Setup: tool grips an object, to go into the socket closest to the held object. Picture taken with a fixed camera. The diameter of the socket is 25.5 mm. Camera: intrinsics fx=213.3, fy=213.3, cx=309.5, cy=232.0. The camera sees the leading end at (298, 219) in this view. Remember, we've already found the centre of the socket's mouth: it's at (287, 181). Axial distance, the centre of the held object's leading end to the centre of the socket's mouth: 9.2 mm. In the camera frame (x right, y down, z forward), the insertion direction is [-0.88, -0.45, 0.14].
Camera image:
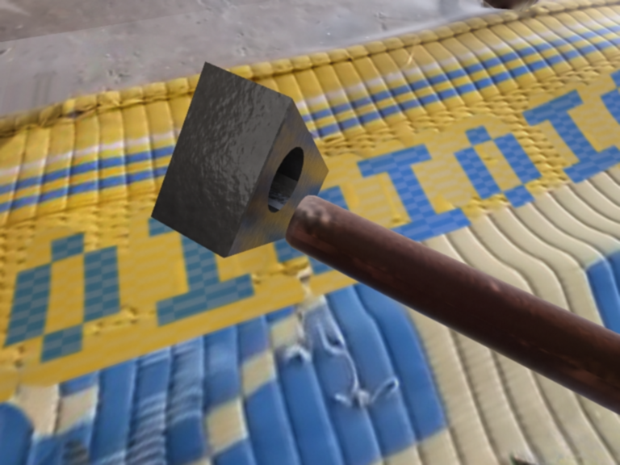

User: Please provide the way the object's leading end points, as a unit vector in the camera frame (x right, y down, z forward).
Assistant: [-0.89, -0.43, 0.16]
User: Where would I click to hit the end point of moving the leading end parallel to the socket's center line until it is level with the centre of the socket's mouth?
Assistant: (278, 208)
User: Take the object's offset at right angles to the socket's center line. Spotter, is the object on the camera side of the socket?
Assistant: No
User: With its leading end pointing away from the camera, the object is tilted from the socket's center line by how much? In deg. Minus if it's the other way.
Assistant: +1
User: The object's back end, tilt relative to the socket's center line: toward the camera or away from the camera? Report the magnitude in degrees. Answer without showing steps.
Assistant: 1 deg toward
